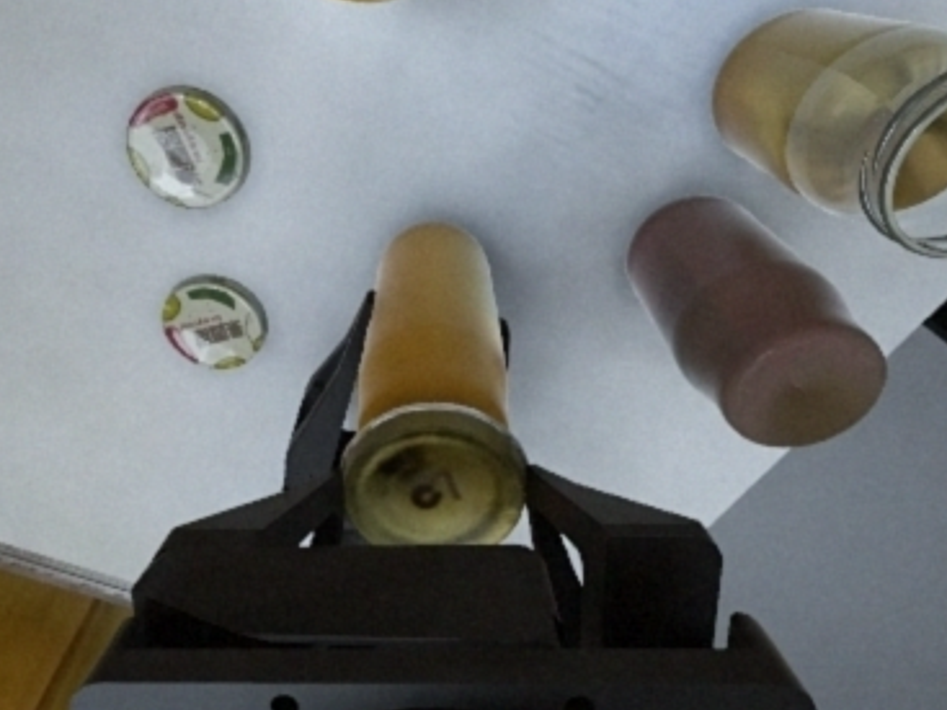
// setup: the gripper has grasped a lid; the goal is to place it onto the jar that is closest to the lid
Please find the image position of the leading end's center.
(434, 478)

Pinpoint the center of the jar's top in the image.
(432, 449)

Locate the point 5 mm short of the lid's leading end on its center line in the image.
(434, 489)

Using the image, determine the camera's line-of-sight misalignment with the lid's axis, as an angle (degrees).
41 degrees

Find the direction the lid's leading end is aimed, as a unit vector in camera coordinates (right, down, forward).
[0.03, -0.44, 0.90]

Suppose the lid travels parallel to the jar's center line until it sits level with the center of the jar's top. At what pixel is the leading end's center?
(434, 444)

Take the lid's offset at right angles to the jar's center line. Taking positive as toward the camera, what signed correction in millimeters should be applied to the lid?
-2 mm

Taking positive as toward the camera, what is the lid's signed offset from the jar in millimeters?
+2 mm

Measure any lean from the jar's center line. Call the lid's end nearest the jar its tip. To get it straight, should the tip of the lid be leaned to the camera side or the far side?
Lean it 4° to the camera side.

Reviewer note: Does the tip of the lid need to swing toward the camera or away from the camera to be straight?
The tip needs to swing 4° toward the camera.
